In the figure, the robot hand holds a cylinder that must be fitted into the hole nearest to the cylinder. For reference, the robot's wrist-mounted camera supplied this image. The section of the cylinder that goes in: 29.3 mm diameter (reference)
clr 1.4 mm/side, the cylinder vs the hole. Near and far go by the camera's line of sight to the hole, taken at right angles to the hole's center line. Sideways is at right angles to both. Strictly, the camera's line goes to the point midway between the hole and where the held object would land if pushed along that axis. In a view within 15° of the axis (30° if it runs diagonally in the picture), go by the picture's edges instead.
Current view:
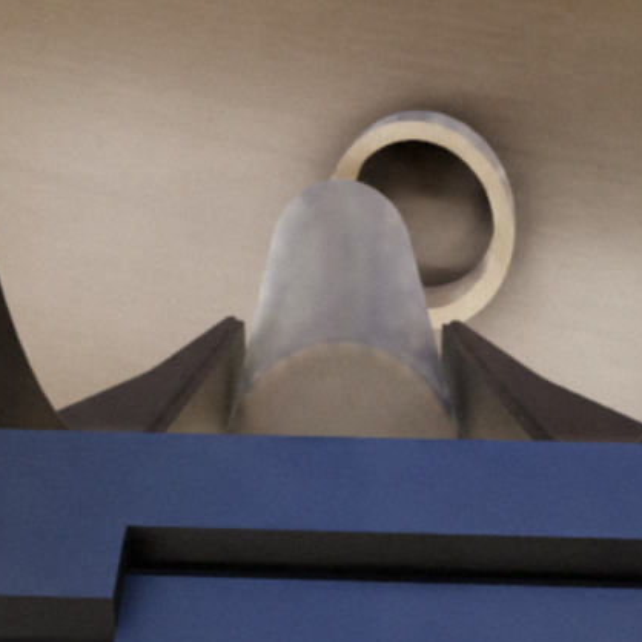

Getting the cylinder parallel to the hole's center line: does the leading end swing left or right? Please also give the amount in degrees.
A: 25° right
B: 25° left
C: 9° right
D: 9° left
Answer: C
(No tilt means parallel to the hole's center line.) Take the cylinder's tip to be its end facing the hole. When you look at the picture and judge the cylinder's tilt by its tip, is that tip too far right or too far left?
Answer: The tip is too far left.
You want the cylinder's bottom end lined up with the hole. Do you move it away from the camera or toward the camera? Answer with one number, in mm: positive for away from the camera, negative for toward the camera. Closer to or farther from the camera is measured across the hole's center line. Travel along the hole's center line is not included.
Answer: -11.3
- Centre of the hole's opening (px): (417, 222)
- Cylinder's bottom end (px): (341, 255)
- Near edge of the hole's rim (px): (451, 151)
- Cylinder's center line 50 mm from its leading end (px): (343, 353)
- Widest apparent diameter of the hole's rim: 170 px
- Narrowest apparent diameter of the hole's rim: 148 px
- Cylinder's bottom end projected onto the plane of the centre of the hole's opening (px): (348, 242)
